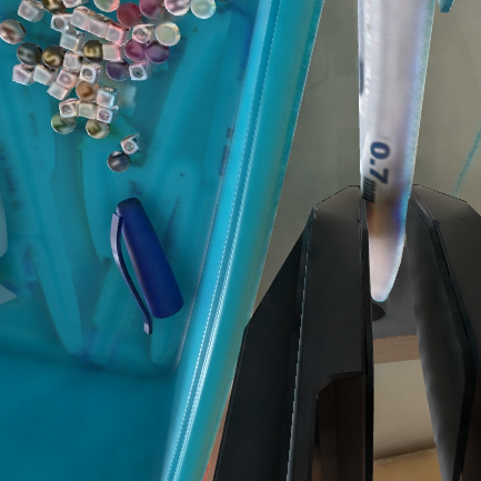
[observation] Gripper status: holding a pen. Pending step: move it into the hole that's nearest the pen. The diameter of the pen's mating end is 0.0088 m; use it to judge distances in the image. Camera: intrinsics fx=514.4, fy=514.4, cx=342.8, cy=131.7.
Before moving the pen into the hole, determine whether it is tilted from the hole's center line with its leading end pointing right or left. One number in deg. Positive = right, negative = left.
0
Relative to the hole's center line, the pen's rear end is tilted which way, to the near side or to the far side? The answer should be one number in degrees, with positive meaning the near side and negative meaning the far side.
-13
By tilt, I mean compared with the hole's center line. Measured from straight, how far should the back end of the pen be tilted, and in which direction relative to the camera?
13°, toward the camera
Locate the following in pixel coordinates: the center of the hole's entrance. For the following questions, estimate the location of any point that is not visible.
(369, 300)
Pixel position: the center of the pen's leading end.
(379, 296)
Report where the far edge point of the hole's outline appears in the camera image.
(370, 280)
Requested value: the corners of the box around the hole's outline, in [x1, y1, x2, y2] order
[349, 280, 390, 321]
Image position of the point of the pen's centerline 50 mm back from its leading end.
(389, 148)
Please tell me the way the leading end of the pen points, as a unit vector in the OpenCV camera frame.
[0.01, 0.74, 0.68]
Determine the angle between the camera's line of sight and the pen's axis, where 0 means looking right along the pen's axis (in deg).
30 deg
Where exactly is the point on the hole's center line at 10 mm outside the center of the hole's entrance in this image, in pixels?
(370, 288)
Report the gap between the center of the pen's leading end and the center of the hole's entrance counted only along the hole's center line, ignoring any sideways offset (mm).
3.9 mm
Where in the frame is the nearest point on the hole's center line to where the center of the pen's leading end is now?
(369, 296)
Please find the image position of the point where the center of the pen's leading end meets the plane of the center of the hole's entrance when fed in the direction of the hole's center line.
(379, 301)
